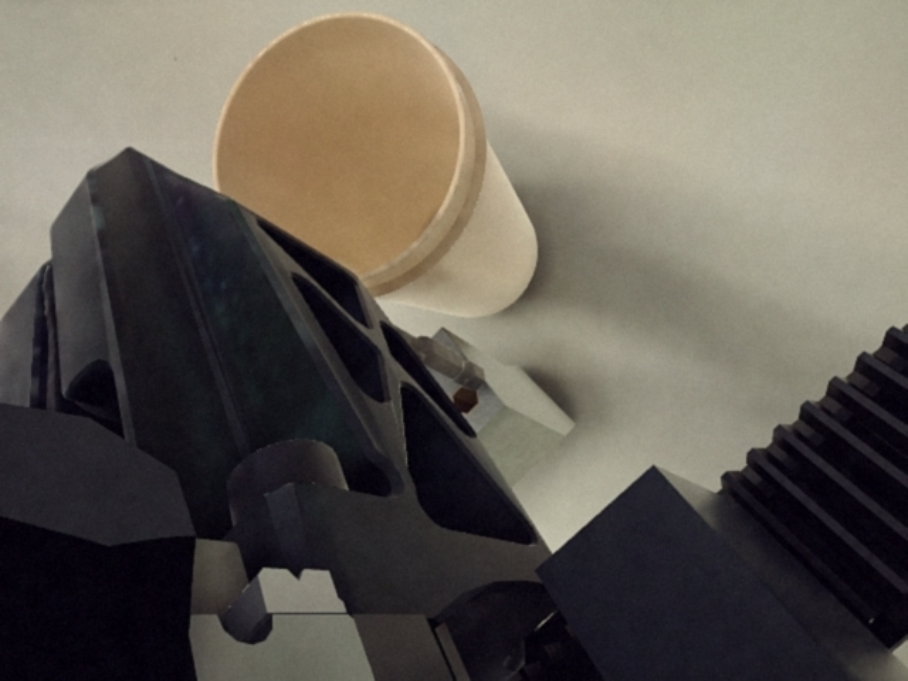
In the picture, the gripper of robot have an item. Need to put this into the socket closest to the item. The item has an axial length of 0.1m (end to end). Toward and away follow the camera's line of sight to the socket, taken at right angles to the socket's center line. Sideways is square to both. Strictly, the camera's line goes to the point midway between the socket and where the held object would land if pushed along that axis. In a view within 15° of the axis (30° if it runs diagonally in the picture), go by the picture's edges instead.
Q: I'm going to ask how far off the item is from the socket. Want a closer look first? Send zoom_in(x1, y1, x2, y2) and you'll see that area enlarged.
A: zoom_in(390, 330, 540, 480)
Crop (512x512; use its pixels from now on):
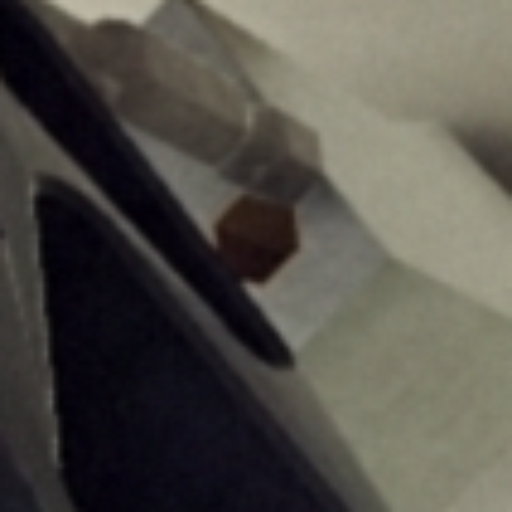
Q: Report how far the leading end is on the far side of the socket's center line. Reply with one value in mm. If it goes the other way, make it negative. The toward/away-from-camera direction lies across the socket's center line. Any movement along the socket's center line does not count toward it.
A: -0.5
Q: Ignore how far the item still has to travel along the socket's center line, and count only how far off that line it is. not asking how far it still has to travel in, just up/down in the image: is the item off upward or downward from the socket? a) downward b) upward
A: b
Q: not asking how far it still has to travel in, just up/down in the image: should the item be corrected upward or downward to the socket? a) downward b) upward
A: a
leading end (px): x=291, y=167
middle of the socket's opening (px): x=255, y=235
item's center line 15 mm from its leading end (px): x=187, y=109
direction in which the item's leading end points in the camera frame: [0.53, 0.32, 0.79]
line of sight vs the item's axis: 35°
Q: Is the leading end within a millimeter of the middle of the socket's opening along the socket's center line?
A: yes
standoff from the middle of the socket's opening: 0.5 mm
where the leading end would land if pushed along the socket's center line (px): x=294, y=169
